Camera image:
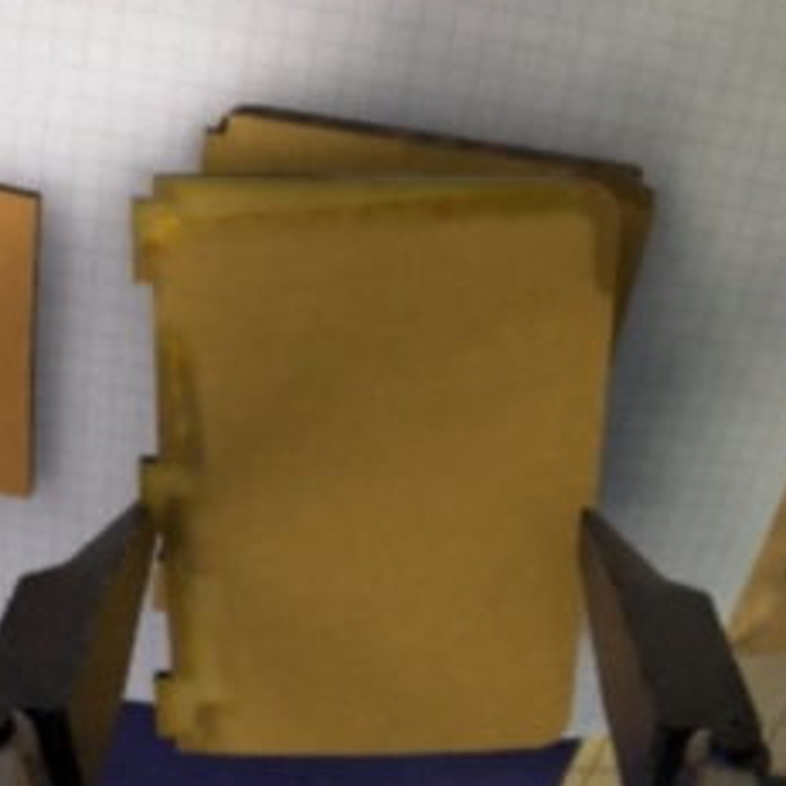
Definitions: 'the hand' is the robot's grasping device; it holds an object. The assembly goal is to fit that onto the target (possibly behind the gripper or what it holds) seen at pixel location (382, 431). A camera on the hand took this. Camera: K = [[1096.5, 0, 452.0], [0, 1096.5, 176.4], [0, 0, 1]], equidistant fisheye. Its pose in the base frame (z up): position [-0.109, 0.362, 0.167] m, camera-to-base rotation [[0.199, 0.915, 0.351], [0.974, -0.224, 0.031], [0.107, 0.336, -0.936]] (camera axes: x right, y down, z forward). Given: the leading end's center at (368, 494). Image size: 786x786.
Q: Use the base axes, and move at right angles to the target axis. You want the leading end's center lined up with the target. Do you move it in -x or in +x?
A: -x

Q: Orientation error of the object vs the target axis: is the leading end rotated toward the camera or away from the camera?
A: away

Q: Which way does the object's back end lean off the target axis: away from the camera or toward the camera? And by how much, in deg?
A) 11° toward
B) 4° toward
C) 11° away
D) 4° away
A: A

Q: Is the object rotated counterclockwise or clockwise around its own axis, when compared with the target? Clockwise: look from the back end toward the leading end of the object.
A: counterclockwise

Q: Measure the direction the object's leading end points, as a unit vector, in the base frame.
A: [0.18, -0.03, -0.98]

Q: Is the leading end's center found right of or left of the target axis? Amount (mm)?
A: 3 mm left

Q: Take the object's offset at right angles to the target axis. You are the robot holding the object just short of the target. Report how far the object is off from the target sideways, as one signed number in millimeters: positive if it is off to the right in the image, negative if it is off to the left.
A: -3 mm

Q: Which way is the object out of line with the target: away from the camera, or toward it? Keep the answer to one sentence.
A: It is out of line away from the camera.

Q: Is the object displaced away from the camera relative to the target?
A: Yes

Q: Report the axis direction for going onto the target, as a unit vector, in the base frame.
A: [0.00, 0.00, -1.00]
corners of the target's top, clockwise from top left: (206, 106), (665, 183), (516, 661), (149, 623)
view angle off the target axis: 33°
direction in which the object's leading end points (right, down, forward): [-0.10, -0.16, 0.98]
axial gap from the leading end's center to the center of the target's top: 14 mm
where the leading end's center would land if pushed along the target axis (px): (365, 448)
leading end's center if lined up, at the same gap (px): (386, 476)
